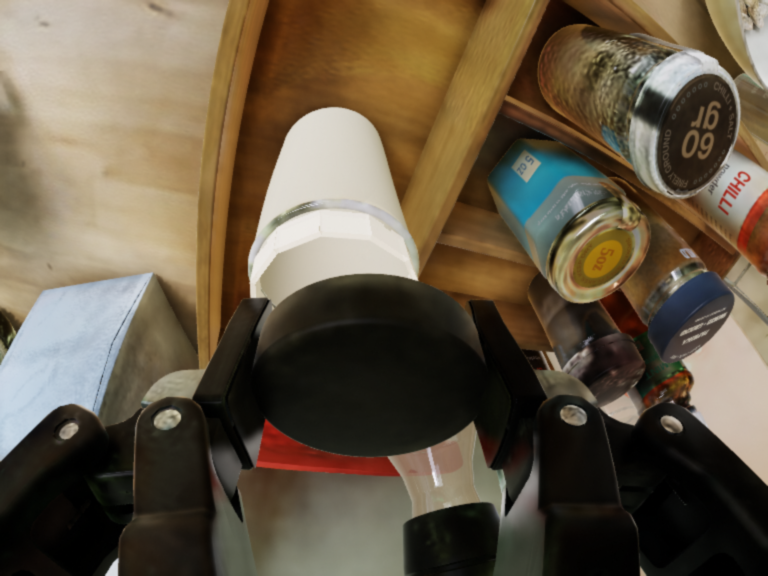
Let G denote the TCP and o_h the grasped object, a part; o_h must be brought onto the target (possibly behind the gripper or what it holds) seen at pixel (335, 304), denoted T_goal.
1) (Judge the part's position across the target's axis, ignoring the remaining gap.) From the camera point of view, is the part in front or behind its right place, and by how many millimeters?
Behind, 2.3 mm
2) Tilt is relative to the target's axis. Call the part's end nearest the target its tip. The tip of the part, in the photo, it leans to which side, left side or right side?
right
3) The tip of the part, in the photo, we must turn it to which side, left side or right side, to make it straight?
left
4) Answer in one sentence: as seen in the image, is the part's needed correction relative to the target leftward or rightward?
Its needed correction is leftward.
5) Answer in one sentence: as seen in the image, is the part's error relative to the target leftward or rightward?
Its error is rightward.
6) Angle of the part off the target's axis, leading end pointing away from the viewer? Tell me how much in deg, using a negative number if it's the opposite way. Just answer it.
3
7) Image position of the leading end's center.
x=369, y=359
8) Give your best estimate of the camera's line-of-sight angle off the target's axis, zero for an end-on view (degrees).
44°
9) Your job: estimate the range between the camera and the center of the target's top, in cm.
9.7 cm
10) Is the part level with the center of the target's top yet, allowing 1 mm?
no
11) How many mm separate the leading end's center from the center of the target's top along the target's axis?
17.0 mm
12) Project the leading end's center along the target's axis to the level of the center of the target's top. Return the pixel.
x=362, y=307
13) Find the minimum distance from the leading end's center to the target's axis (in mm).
7.1 mm
